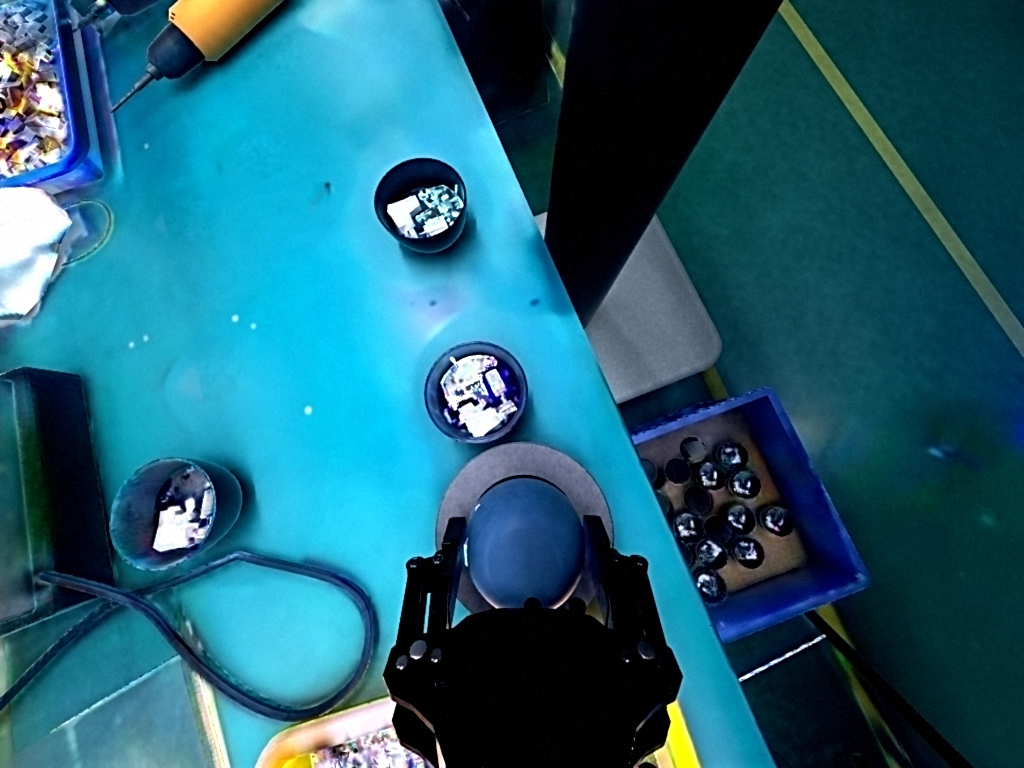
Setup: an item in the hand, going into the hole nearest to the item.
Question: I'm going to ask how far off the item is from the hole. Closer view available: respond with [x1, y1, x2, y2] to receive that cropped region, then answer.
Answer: [400, 420, 620, 640]
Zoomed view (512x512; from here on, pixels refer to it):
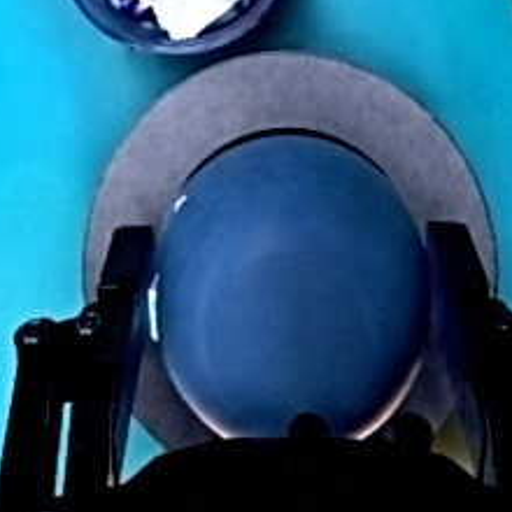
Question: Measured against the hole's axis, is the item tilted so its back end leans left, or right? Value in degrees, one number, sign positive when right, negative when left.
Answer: 1
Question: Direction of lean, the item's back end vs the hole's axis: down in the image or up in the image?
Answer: down
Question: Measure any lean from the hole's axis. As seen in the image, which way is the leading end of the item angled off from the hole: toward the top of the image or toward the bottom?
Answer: top
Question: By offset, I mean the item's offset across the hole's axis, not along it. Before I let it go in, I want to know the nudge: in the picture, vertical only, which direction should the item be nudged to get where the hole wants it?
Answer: Down
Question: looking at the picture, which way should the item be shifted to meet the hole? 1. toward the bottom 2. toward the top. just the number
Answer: 1
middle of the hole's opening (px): [288, 262]
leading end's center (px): [289, 274]
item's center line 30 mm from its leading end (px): [294, 333]
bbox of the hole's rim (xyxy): [158, 128, 419, 405]
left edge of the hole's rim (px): [157, 261]
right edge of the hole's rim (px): [420, 263]
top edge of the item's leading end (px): [288, 134]
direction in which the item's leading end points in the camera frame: [0.01, 0.10, 0.99]
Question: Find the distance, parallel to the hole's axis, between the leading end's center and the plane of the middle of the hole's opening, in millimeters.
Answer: Unclear when looking along the axis: probably 3 to 24 mm. A look from the side would help.
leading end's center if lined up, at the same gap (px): [289, 279]
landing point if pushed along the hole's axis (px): [288, 258]
